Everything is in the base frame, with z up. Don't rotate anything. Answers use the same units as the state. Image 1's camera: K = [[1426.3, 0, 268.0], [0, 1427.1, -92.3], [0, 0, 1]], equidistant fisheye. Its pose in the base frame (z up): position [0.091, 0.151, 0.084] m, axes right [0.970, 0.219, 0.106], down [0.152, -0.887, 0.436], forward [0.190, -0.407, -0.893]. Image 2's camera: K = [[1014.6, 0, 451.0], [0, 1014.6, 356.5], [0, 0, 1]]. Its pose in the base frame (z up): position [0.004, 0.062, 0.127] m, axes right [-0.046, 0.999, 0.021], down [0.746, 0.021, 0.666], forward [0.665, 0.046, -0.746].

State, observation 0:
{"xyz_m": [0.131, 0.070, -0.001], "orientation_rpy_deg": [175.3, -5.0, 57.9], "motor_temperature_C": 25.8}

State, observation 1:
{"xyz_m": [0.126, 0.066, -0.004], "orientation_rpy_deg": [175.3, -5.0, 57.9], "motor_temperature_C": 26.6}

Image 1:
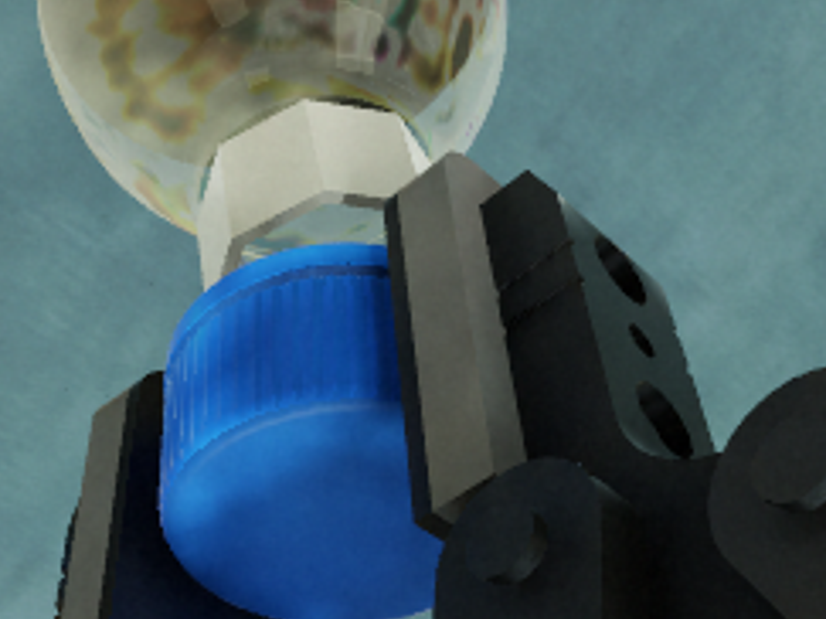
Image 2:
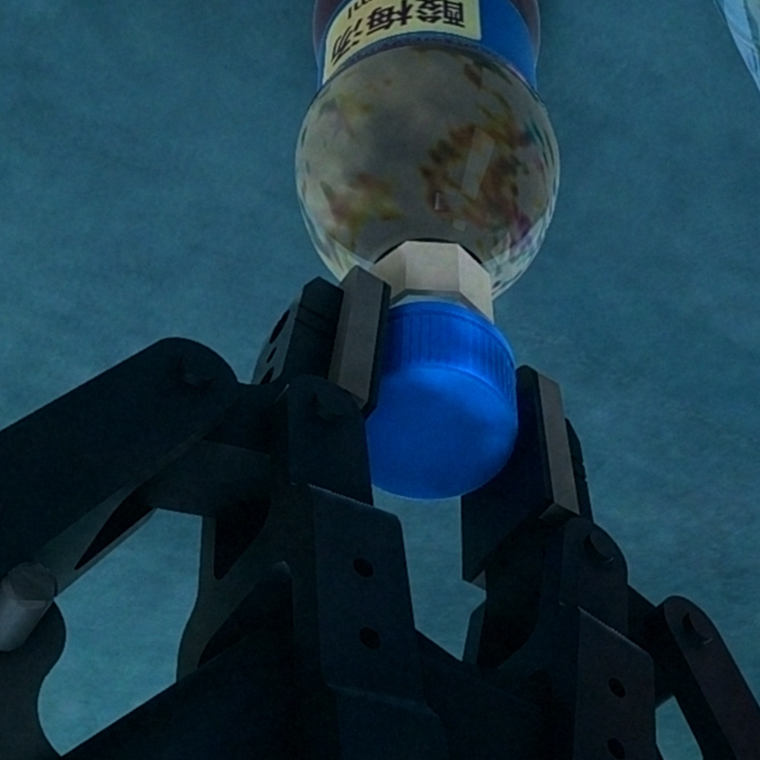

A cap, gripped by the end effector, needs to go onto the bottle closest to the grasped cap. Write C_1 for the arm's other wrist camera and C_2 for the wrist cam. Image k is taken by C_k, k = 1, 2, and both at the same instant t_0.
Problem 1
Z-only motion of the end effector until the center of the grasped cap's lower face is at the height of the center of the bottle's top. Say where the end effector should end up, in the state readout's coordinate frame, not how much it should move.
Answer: [0.126, 0.066, -0.015]

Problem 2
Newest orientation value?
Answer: [175.3, -5.0, 57.9]

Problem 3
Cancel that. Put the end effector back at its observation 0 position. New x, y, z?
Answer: [0.131, 0.070, -0.001]
